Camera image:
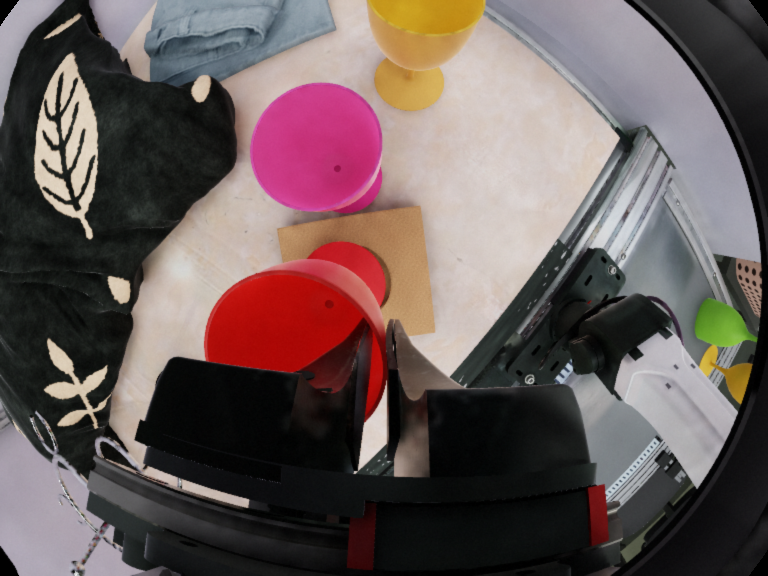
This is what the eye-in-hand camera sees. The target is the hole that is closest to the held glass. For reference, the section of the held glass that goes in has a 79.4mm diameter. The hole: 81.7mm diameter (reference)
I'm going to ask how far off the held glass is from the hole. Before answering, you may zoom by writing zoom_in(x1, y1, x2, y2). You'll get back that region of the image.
zoom_in(200, 180, 450, 430)
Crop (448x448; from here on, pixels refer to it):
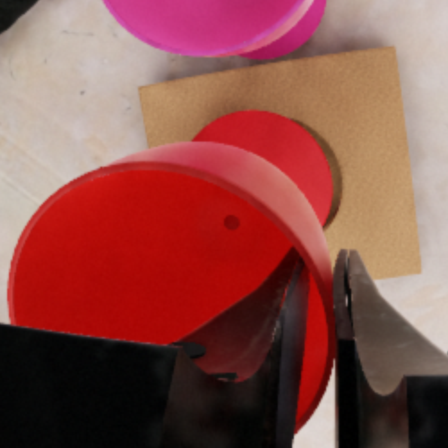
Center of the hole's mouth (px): [271, 186]
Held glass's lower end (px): [253, 188]
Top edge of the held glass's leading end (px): [252, 109]
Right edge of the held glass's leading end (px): [332, 188]
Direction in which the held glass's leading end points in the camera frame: [0.01, -0.22, 0.98]
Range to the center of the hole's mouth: 33.2 cm
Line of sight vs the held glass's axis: 14.5°
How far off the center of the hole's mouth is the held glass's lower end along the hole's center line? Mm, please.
Hard to tell when looking along the axis: about 34 to 68 mm. A look from the side would help.
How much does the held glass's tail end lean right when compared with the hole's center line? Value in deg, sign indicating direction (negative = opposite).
-0.6
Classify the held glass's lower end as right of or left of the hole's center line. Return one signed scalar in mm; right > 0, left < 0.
-4.8
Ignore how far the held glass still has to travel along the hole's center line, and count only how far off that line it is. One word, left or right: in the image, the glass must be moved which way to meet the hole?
right
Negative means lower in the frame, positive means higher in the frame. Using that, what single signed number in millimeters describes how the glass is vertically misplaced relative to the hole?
+7.3 mm
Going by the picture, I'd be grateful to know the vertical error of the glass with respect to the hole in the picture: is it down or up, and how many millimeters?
Up, 7.3 mm
